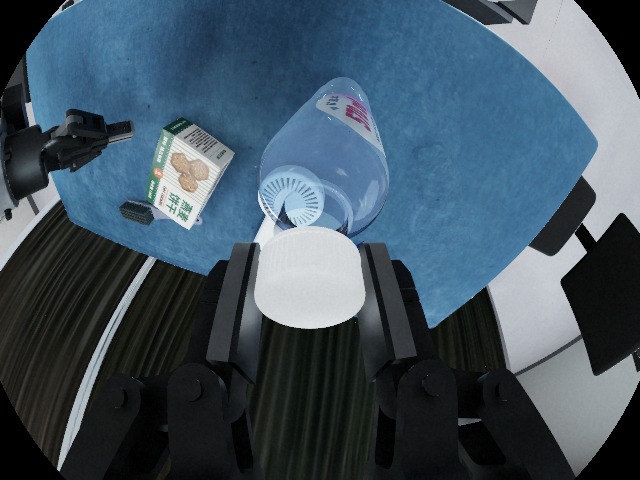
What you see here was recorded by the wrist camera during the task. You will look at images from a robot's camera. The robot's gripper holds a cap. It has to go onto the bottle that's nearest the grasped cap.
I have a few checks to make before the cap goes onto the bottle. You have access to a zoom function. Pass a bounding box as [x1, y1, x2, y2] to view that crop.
[200, 120, 400, 320]
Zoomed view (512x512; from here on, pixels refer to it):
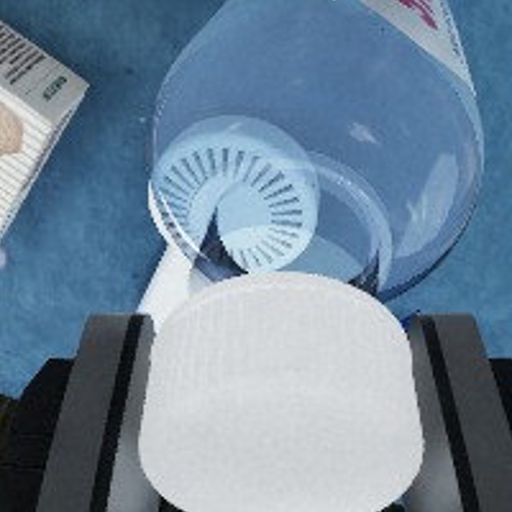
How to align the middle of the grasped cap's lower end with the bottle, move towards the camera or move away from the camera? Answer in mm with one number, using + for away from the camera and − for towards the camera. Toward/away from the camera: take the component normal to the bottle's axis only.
-0.1
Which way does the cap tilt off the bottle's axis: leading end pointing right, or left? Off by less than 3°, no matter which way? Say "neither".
Left
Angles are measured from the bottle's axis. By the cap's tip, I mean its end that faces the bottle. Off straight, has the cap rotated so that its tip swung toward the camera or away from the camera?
Away from the camera
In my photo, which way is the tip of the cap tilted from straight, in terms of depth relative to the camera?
Away from the camera
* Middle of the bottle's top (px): [286, 251]
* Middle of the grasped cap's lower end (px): [281, 371]
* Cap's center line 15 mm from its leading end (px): [281, 475]
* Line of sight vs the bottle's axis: 40°
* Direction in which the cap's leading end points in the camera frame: [-0.03, -0.68, 0.73]
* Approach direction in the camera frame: [0.12, -0.69, 0.72]
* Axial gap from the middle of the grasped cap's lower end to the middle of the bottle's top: 22.7 mm
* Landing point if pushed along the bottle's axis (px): [304, 255]
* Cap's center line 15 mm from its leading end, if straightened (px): [260, 475]
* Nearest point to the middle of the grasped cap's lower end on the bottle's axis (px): [258, 366]
